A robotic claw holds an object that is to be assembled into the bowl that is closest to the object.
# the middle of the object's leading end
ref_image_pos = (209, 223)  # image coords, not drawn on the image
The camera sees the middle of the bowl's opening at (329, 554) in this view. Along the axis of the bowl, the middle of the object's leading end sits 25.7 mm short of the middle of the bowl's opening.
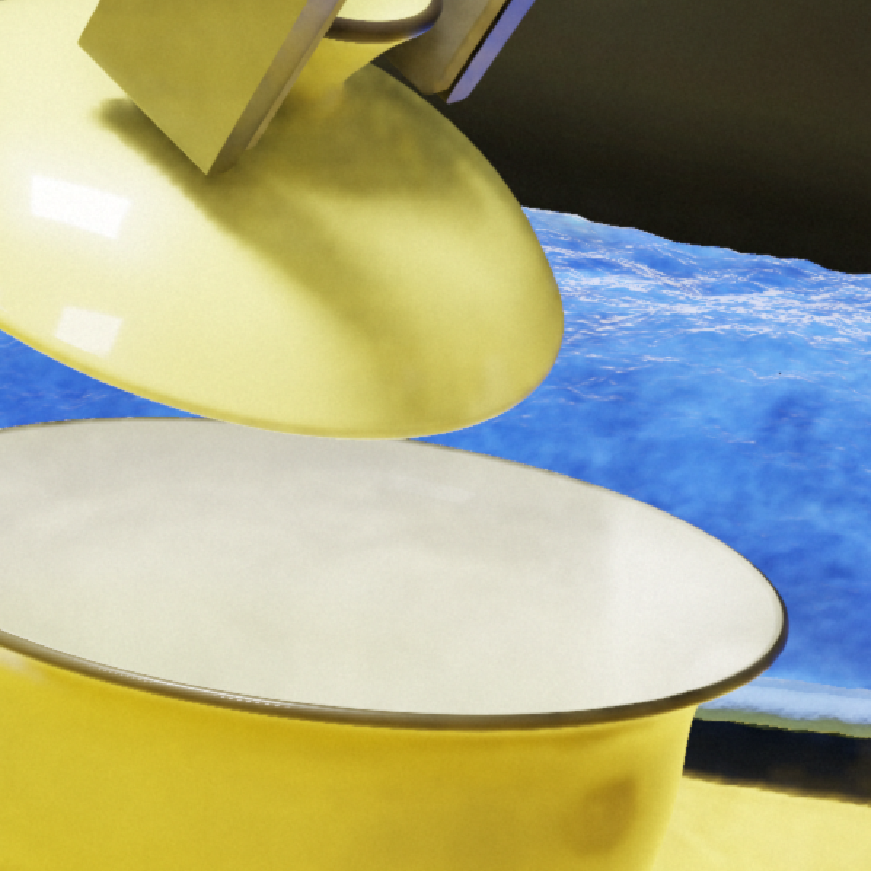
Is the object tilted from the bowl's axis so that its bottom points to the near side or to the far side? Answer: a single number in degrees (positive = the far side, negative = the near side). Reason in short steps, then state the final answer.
If it were straight, the object would be seen about 77° from end-on
It's seen about 62° from end-on
Its rear end leans 77 - 62 = 15° to the near side, so its bottom points to the far side
=> 15
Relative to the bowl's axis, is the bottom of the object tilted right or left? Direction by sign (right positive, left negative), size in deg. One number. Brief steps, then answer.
Bottom at (209, 223)
10 mm back along its center line: (239, 140)
If it were straight, that would be at (221, 127)
The difference has a component of 20.6 px right
At about 10.04 px/mm, that's 20.6 / 10.04 = 2.1 mm
Its rear end leans asin(2.1 / 10) = 12° that way, so its bottom points left
=> -12
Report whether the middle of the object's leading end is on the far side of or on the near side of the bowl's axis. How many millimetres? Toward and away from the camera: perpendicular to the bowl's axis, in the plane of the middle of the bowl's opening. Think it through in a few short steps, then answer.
Bottom at (209, 223), bowl at (329, 554)
Gap along the axis ≈ 25.7 mm
Pushed straight in, it lands at (180, 464)
Its miss has a component of 71.1 px to the far side
Scale that way ≈ 2.89 px/mm
Offset = 71.1 / 2.89 = 24.6 mm
=> Far side, 24.6 mm
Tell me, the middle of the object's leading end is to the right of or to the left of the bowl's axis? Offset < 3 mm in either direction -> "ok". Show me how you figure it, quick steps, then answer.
Bottom at (209, 223), bowl at (329, 554)
Gap along the axis ≈ 25.7 mm
Pushed straight in, it lands at (180, 464)
Its miss has a component of 159.1 px left
Scale that way ≈ 10.07 px/mm
Offset = 159.1 / 10.07 = 15.8 mm
=> Left
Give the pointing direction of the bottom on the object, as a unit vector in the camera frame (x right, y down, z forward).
[-0.36, 0.82, 0.44]
